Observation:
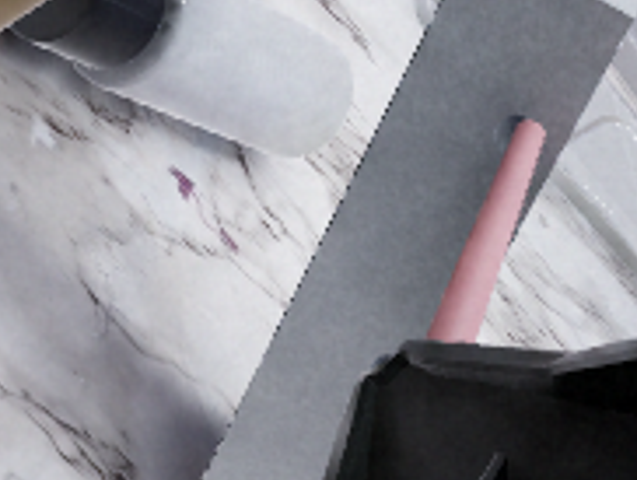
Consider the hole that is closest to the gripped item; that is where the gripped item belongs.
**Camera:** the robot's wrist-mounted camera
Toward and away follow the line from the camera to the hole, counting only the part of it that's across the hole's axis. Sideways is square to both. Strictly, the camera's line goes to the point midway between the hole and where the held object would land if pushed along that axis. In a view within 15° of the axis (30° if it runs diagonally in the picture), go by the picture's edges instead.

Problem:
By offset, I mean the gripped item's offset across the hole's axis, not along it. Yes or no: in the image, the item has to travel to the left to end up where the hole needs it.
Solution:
Yes
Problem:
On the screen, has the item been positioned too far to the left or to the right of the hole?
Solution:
It has been positioned too far to the right.
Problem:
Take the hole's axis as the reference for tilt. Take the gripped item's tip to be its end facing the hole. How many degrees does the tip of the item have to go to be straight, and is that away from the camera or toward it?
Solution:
25°, away from the camera
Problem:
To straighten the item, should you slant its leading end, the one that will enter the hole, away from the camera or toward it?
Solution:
away
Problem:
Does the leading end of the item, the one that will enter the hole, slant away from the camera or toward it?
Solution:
toward
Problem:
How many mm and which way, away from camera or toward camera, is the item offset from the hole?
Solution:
3 mm toward the camera.
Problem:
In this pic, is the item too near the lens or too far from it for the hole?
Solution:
Too near
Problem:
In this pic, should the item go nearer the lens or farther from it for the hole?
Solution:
Farther
